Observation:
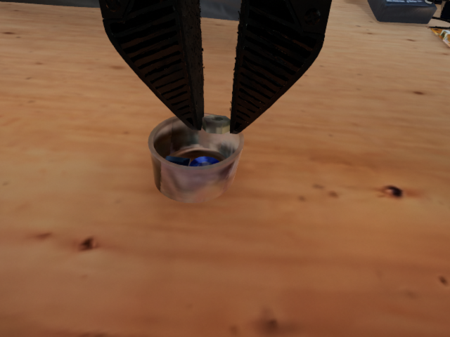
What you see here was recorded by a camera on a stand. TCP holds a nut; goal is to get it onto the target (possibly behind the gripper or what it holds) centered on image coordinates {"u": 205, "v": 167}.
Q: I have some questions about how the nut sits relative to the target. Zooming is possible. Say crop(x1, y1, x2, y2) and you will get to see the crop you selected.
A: crop(150, 100, 250, 200)
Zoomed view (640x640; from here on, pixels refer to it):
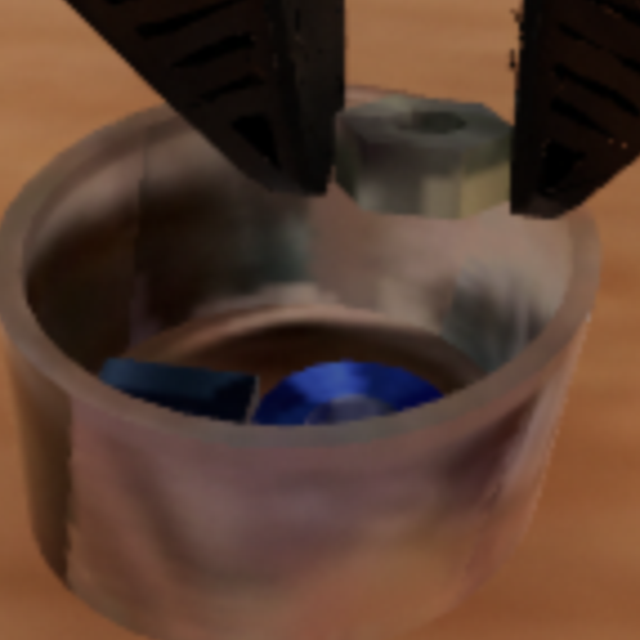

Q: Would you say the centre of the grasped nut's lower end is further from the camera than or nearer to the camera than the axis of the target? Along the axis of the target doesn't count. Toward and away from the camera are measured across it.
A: further

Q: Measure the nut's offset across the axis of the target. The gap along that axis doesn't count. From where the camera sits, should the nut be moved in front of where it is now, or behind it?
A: in front

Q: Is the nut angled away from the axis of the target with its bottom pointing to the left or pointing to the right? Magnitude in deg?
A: 0°

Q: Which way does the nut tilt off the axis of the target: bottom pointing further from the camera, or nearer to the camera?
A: nearer

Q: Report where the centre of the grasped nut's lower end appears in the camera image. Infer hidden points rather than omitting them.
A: (423, 189)

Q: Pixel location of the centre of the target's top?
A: (356, 429)

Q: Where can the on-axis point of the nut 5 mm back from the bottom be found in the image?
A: (427, 121)

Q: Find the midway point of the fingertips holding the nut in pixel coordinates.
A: (423, 179)

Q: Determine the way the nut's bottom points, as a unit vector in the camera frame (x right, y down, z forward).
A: [-0.06, 0.89, 0.44]

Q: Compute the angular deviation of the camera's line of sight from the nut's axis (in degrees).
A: 71°

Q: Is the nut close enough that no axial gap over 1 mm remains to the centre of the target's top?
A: no

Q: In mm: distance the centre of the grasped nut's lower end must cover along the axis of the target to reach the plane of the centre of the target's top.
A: 18.9 mm

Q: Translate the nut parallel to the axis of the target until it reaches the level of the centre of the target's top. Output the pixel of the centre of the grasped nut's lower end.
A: (413, 389)

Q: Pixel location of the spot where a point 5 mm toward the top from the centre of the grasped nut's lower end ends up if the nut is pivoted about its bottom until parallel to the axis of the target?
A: (426, 130)
